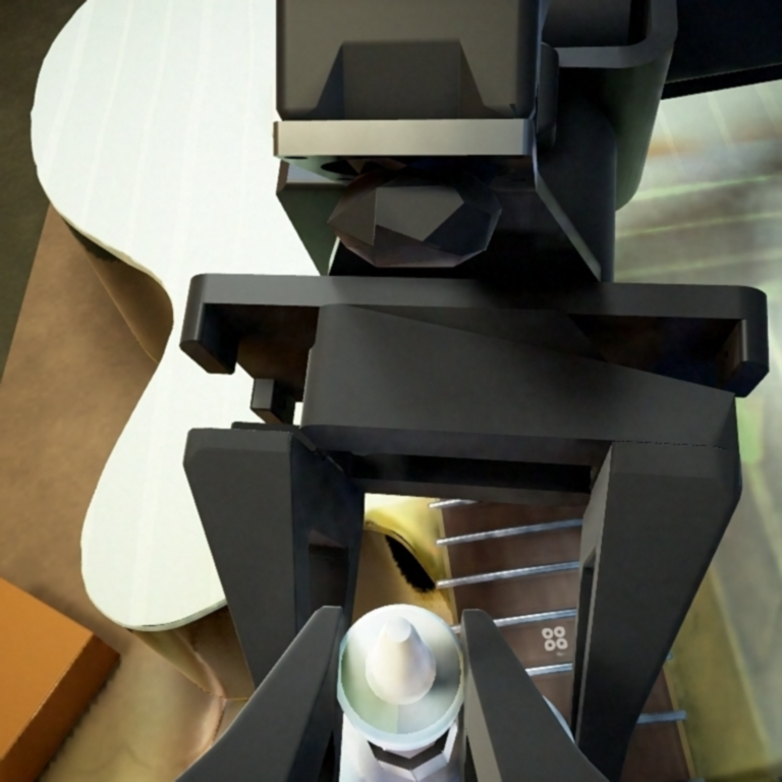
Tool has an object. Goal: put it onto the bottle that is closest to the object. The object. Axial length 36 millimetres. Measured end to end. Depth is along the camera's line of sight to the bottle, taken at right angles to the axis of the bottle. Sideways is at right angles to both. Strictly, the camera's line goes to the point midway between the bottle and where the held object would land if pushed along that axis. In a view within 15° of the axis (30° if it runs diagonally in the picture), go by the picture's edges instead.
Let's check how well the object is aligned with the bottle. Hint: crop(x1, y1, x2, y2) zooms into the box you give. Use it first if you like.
crop(220, 422, 580, 782)
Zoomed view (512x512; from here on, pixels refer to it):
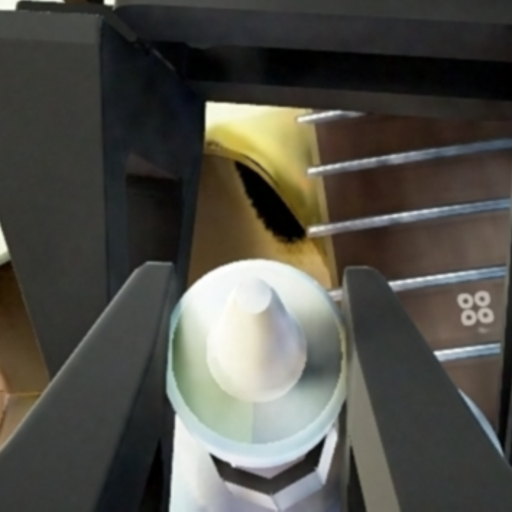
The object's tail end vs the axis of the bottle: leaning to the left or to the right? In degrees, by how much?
right, 2°
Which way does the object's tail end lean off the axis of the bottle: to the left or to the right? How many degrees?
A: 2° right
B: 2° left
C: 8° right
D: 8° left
A
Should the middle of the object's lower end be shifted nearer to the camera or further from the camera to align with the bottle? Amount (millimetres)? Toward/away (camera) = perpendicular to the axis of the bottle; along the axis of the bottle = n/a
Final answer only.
nearer, 3.5 mm
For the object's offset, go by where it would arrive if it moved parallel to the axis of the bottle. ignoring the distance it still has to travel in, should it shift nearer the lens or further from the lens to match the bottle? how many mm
nearer the lens, 3.5 mm
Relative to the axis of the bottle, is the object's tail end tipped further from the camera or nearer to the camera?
nearer
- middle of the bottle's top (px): (265, 423)
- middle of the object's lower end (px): (257, 371)
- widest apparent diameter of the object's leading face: 186 px
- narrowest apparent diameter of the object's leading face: 176 px
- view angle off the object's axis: 8°
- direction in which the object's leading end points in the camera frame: [0.02, 0.45, 0.89]
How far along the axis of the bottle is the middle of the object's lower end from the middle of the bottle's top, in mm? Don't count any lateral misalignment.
Unclear from nearly end-on: about 0 to 7 mm. A side view would settle it.
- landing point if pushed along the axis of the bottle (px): (262, 383)
